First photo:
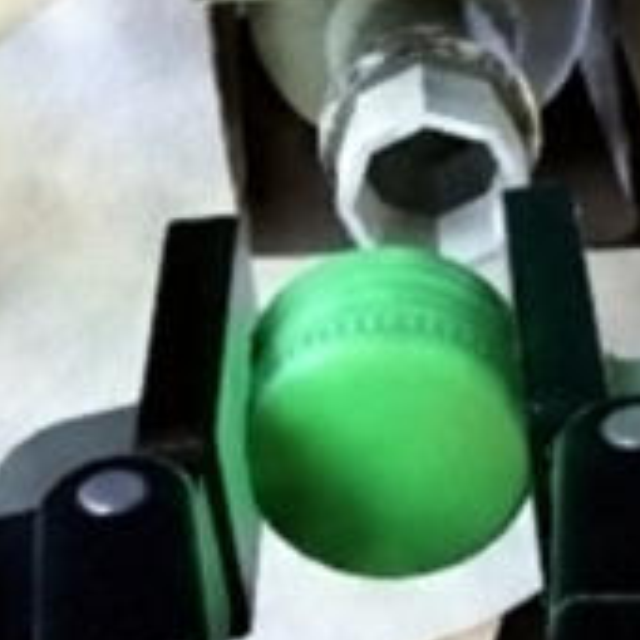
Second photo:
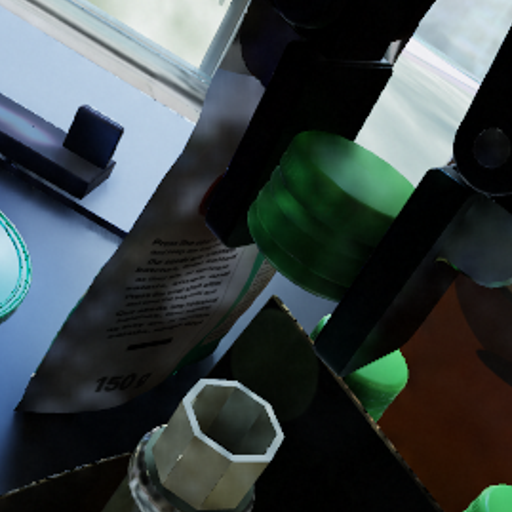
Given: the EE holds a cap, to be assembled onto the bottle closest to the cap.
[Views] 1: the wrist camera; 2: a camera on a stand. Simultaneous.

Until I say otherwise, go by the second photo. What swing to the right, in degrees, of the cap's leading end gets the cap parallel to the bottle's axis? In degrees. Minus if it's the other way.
0
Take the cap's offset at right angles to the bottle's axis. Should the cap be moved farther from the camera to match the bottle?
No
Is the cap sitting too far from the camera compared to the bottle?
Yes
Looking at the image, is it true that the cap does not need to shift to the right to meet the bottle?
No
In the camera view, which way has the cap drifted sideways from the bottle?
To the left
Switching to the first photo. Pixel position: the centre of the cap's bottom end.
[387, 364]
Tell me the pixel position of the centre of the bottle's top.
[434, 199]
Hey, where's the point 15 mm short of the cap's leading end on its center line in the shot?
[390, 453]
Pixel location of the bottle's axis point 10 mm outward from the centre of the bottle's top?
[437, 240]
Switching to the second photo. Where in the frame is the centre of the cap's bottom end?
[312, 256]
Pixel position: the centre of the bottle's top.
[235, 418]
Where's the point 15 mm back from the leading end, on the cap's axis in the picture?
[359, 185]
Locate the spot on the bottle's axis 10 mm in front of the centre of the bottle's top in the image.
[260, 381]
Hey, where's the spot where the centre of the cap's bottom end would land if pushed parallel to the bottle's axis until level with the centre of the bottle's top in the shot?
[219, 397]
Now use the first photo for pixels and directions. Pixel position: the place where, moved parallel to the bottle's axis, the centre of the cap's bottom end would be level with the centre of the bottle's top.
[384, 200]
